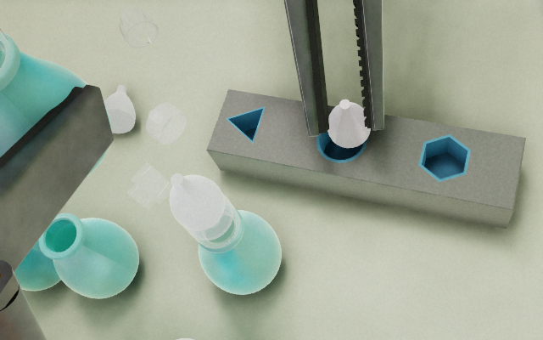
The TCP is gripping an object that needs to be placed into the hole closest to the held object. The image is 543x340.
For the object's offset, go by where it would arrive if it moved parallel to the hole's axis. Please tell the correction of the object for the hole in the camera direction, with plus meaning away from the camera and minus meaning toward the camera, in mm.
-3.1 mm

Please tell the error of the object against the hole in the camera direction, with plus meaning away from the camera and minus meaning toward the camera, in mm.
+3.1 mm

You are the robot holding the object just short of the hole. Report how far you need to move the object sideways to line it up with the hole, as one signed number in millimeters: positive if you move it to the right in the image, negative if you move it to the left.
-4.6 mm

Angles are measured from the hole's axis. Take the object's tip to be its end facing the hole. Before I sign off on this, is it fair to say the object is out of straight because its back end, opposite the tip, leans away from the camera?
No

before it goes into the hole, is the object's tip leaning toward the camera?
no

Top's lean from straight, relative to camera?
4° toward the camera.
